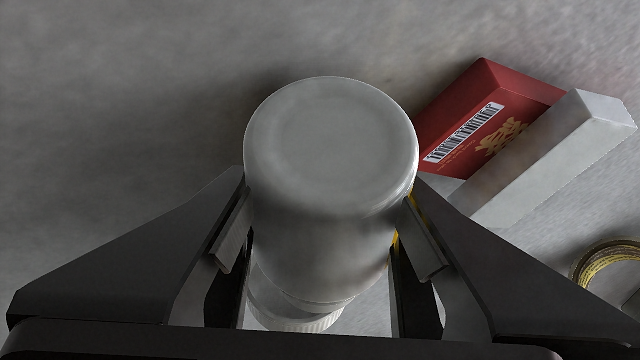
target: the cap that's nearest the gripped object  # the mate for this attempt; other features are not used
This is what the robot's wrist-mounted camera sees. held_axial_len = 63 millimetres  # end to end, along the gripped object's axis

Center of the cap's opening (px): [297, 269]
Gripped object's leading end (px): [319, 271]
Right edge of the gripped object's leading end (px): [363, 274]
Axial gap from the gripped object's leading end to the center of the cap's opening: 6 mm
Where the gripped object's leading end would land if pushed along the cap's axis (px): [318, 280]
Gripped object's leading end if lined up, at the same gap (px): [297, 260]
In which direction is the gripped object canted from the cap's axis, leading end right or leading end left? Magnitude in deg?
Right, 0.3 degrees
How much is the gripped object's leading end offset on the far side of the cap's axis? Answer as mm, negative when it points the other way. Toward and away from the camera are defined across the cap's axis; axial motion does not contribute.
-3
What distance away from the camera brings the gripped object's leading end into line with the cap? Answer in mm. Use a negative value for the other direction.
3
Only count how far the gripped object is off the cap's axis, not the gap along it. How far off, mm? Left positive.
-6 mm
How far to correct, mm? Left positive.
6 mm
